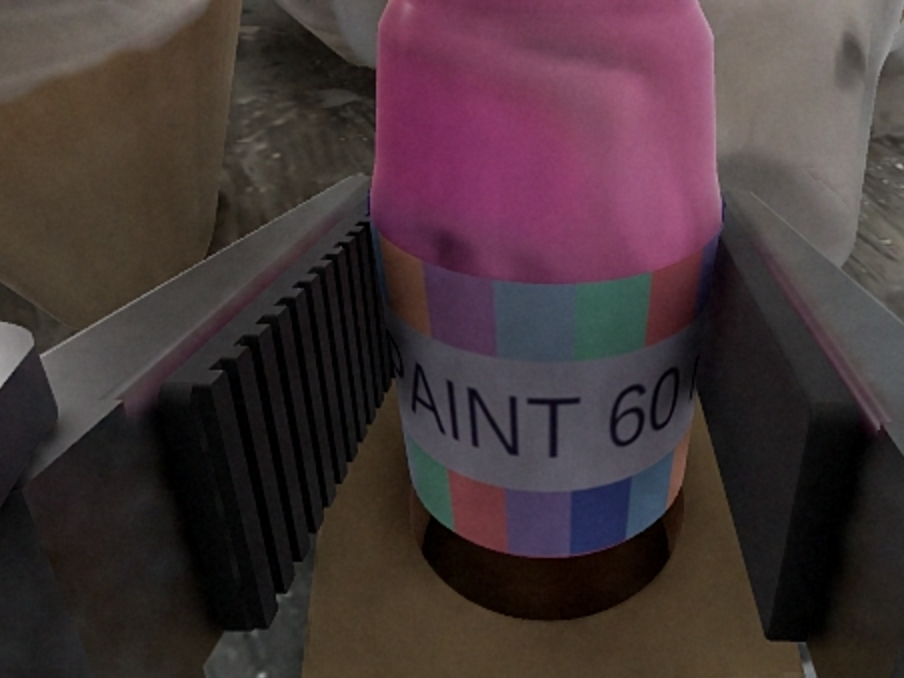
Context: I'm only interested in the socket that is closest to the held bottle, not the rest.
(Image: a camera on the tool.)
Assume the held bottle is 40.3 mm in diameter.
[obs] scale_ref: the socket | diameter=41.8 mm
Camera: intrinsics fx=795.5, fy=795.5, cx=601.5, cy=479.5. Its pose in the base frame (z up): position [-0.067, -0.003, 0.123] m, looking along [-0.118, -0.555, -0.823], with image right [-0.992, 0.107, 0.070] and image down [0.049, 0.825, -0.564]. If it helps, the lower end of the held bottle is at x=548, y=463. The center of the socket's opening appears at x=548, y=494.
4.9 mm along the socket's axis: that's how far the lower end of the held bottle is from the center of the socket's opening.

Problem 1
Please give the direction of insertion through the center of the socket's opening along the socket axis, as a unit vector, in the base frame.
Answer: [0.00, 0.00, -1.00]

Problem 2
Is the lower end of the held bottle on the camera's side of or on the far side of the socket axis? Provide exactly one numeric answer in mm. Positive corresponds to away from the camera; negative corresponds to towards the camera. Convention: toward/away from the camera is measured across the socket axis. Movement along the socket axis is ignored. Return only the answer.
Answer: 2

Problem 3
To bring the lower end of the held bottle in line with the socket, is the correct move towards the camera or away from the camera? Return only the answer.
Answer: Towards

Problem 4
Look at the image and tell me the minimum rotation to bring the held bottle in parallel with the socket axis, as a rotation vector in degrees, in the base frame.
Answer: [-12, 0, 0]

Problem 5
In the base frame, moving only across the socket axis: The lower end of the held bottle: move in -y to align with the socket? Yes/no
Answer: No

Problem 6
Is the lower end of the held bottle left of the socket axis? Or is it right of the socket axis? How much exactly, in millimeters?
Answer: 0 mm

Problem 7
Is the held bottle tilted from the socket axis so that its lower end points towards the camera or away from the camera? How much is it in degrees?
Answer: Towards, 12°

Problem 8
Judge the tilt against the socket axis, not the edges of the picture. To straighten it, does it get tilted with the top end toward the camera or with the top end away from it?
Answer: Top toward

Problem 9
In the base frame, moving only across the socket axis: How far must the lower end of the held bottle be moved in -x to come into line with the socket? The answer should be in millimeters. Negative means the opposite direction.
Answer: 0

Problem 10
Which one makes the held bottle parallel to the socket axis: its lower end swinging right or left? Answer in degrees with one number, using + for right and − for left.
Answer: -1

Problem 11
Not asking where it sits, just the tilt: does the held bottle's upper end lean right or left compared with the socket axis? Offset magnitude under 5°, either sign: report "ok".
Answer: ok

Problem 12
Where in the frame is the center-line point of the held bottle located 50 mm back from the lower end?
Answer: x=548, y=116

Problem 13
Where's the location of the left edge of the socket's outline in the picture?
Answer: x=410, y=491

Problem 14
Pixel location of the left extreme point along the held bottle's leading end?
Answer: x=416, y=461

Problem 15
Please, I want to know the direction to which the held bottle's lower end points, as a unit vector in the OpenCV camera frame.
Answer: [-0.04, 0.73, 0.69]

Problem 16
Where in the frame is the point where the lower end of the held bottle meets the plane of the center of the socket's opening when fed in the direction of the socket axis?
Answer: x=548, y=481

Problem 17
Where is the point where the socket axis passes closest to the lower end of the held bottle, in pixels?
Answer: x=549, y=476
